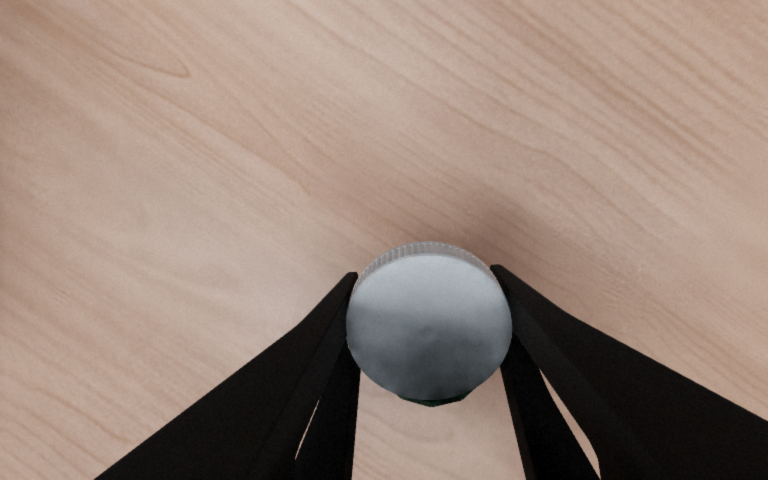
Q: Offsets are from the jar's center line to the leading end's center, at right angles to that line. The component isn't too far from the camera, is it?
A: No, it isn't.

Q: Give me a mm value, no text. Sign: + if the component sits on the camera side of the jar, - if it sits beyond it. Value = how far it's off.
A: 13

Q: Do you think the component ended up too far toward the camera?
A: Yes

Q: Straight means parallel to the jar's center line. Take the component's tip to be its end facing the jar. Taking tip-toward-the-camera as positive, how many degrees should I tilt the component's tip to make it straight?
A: -13 degrees

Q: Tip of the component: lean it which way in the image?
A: Left
